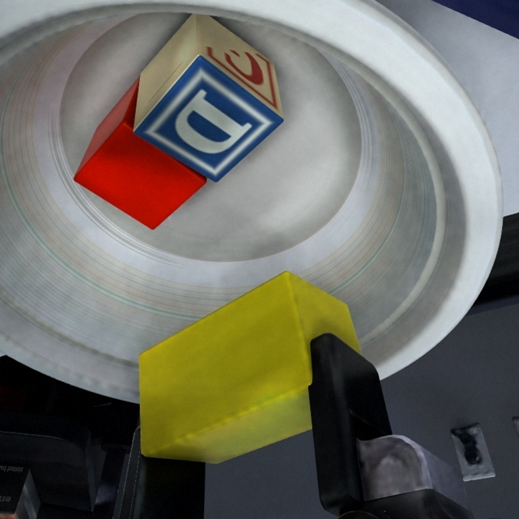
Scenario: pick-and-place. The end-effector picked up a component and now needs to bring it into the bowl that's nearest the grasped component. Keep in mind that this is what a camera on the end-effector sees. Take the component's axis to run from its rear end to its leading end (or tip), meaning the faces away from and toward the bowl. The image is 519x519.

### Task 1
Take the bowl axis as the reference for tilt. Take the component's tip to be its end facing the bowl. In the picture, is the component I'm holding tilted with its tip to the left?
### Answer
Yes
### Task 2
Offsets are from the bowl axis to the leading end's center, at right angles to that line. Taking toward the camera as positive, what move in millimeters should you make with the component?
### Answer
13.1 mm
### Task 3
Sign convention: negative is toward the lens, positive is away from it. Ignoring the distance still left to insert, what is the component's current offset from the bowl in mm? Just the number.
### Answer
13.1
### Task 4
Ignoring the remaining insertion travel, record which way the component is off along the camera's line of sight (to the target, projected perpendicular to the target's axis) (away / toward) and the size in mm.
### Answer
Away, 13.1 mm
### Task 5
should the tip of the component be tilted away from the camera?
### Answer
yes
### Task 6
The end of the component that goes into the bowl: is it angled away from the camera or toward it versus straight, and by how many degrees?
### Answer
Toward the camera, 8°
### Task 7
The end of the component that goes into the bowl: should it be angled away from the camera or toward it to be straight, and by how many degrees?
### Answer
Away from the camera, 8°
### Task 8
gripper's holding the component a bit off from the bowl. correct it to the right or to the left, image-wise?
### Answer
to the left
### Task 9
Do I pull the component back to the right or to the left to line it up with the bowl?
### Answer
left
